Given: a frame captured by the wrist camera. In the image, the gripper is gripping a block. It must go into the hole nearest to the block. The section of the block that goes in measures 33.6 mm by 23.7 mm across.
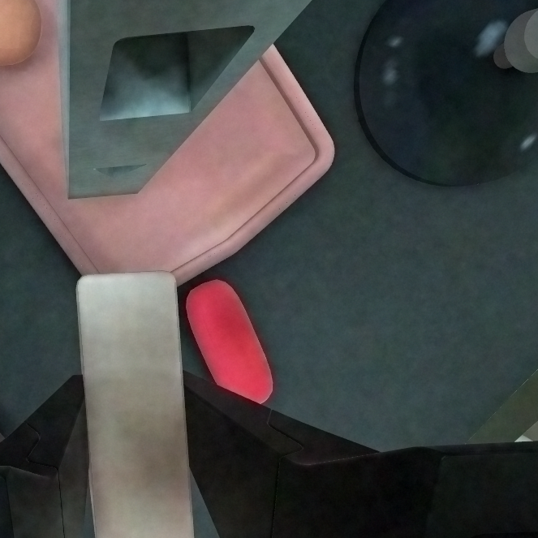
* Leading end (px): [117, 274]
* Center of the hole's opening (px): [161, 83]
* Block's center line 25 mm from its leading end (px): [123, 363]
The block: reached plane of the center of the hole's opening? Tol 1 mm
No
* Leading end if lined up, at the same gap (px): [172, 271]
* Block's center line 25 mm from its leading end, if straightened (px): [123, 362]
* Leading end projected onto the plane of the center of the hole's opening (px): [106, 120]
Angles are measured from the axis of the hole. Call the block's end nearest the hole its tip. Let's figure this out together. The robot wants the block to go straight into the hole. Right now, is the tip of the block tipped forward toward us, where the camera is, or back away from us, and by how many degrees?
Back away from us, 3 degrees.
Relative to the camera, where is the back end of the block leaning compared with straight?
Toward the camera
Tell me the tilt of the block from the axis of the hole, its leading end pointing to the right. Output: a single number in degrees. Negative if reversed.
0
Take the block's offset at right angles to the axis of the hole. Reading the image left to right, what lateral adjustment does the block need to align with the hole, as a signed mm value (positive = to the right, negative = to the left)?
+13.5 mm
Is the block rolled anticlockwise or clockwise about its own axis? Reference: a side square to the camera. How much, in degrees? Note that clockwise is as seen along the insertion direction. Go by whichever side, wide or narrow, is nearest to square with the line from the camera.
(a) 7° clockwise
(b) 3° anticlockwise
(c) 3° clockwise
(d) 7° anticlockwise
a
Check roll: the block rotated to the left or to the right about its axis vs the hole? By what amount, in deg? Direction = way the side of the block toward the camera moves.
Left, 1°
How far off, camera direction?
15.2 mm too far from the camera.
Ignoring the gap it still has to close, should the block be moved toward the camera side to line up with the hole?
Yes
